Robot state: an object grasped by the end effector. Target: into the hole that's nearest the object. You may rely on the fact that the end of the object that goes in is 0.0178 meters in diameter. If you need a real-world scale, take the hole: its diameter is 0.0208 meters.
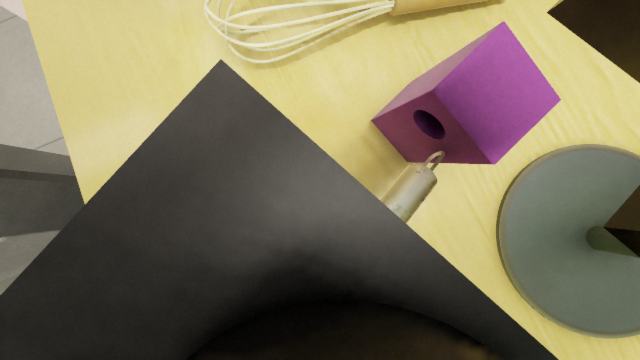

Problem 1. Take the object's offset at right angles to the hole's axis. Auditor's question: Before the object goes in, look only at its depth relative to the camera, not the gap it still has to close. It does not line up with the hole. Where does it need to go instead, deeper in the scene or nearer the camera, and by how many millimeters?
Nearer the camera, 11.9 mm
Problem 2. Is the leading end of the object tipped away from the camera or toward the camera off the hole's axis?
away
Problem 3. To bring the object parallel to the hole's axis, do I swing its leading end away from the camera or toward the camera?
toward
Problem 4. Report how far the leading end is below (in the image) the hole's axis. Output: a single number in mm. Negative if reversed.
14.8
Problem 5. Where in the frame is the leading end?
(440, 151)
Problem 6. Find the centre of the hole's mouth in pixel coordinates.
(428, 125)
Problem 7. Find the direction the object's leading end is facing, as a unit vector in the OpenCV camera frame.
[0.66, -0.70, 0.28]
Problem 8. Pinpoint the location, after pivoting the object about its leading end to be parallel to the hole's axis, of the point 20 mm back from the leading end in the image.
(415, 176)
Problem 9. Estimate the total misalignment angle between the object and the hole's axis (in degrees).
15°
